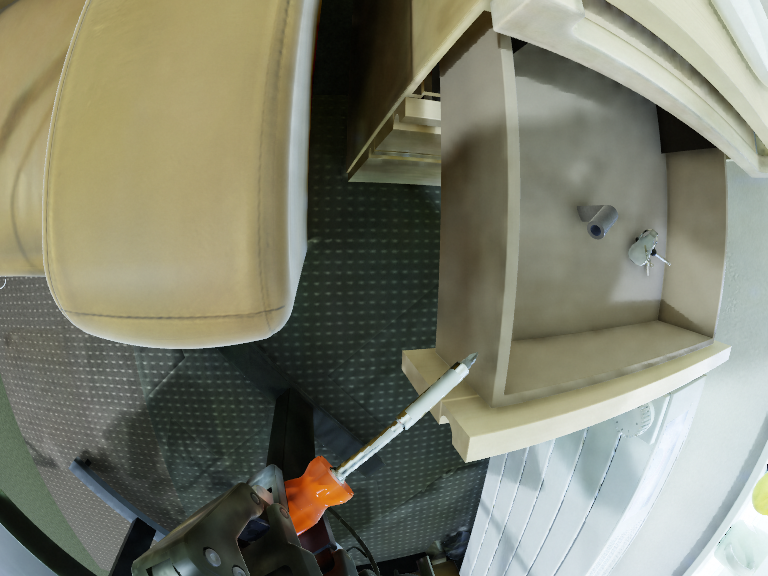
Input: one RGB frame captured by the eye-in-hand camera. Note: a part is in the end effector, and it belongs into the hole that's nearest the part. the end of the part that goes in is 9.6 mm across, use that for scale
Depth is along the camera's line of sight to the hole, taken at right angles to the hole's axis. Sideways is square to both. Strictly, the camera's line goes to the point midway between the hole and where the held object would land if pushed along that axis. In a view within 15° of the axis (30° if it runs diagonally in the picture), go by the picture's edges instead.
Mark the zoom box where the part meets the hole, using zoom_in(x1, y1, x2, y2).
zoom_in(380, 160, 630, 410)
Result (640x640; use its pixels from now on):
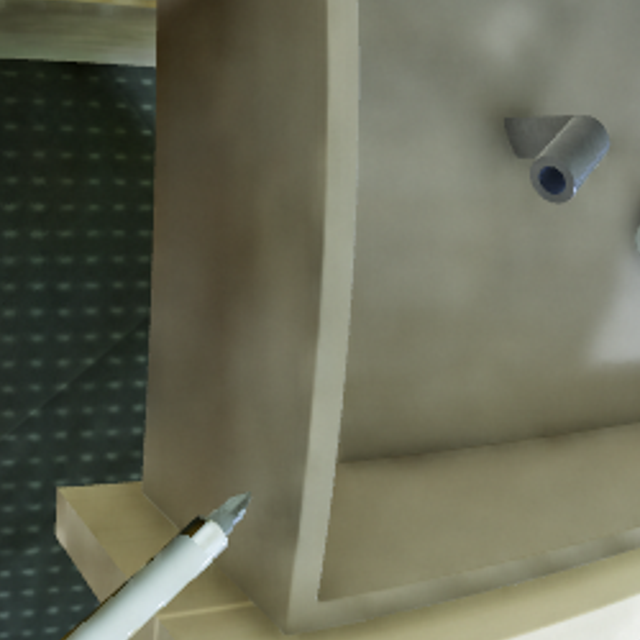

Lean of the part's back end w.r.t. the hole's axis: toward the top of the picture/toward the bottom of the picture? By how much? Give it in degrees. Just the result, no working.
Down, 1 degree

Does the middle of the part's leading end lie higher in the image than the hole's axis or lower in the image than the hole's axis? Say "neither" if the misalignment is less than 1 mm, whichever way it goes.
neither

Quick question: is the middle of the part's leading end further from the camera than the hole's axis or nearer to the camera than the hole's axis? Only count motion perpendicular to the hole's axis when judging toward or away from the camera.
Nearer

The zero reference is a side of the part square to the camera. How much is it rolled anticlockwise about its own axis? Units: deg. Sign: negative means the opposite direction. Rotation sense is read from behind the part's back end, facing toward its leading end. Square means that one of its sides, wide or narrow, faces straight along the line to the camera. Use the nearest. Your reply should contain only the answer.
16

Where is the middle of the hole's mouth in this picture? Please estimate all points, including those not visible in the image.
[552, 180]

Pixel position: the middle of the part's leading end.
[250, 493]

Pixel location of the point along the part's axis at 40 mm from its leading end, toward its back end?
[123, 613]

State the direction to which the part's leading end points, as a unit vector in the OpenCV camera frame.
[0.76, -0.57, 0.31]

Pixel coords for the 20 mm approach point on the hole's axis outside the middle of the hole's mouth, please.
[526, 209]

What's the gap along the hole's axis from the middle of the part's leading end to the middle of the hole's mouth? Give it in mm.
155 mm

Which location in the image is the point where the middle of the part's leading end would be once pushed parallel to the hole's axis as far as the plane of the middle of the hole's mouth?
[555, 176]

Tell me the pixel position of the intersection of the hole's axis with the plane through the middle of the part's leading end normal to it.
[248, 496]

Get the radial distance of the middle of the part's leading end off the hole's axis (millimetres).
2 mm
